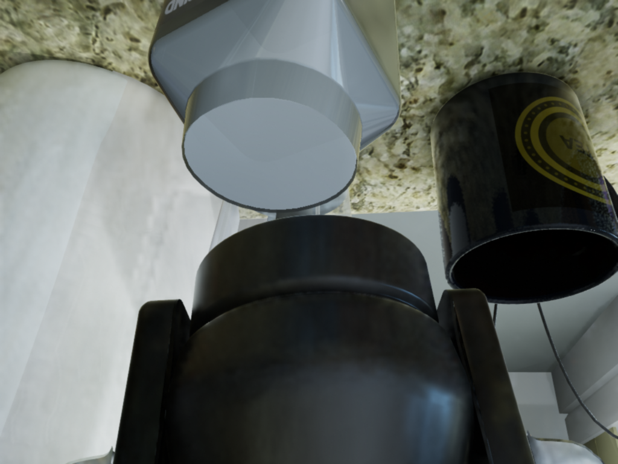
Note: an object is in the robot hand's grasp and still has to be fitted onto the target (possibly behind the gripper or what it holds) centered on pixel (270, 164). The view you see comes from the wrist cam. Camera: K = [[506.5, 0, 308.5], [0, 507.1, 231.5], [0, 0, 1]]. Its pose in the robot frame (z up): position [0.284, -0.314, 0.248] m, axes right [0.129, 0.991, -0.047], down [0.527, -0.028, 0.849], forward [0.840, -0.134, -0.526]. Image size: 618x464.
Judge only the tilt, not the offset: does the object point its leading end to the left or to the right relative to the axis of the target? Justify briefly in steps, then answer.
Leading end at (311, 284)
30 mm back along its center line: (320, 434)
If it were straight, that would be at (304, 437)
The difference has a component of 14.9 px to the right
At about 5.72 px/mm, that's 14.9 / 5.72 = 2.6 mm
Its rear end leans asin(2.6 / 30) = 5° that way, so its leading end points to the left
=> left
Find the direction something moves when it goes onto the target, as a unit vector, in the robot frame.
[0.00, 0.00, -1.00]
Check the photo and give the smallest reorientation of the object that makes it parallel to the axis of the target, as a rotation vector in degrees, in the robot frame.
[6, 4, 0]
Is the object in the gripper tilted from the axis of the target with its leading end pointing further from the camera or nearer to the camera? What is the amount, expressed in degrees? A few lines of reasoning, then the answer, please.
Leading end at (311, 284)
30 mm back along its center line: (320, 434)
If it were straight, that would be at (304, 437)
The difference has a component of 3.3 px nearer to the camera
At about 1.13 px/mm, that's 3.3 / 1.13 = 2.9 mm
Its rear end leans asin(2.9 / 30) = 6° that way, so its leading end points further from the camera
=> further, 6°
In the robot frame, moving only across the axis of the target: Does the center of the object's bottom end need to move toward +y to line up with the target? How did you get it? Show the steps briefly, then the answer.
Move to the right ≈ -11.4 mm, along [0.20, 0.98, 0.00]
Move further from the camera ≈ 0.9 mm, along [0.98, -0.20, 0.00]
y: -11.4 × 0.98 + 0.9 × -0.2 = -11.4 mm
=> no
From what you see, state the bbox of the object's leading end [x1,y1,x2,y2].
[195, 212, 426, 334]
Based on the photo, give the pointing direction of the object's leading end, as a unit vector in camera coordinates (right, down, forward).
[-0.05, -0.80, 0.60]
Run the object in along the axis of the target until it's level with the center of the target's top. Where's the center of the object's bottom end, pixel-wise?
(317, 165)
